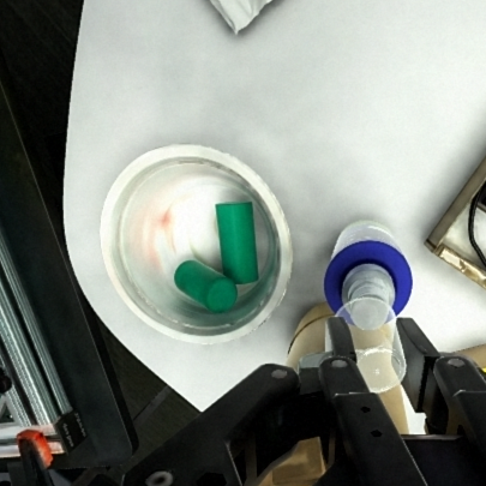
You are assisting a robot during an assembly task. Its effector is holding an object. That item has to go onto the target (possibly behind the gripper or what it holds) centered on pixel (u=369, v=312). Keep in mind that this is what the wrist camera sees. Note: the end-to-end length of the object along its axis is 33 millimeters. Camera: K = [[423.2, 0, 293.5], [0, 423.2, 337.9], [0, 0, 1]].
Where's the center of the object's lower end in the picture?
(364, 325)
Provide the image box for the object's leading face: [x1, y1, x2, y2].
[332, 296, 395, 351]
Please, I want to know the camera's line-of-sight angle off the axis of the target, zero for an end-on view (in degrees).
17
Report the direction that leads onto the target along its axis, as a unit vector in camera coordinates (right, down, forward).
[0.15, -0.36, 0.92]
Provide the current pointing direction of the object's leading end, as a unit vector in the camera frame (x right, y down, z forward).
[-0.01, -0.54, 0.84]
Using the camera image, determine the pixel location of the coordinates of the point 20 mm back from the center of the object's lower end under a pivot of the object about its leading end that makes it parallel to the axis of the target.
(364, 341)
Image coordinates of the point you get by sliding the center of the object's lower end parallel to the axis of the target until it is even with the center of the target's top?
(363, 315)
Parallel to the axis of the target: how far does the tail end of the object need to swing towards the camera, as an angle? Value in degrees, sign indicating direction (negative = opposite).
13
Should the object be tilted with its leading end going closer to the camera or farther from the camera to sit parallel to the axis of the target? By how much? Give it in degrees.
13 deg farther
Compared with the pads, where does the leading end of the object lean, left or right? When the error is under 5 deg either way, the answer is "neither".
neither
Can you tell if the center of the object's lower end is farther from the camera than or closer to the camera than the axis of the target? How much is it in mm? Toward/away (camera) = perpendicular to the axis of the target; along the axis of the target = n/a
1.0 mm farther
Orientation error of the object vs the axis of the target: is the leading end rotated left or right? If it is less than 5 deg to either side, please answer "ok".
left
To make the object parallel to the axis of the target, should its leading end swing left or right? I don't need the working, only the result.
right
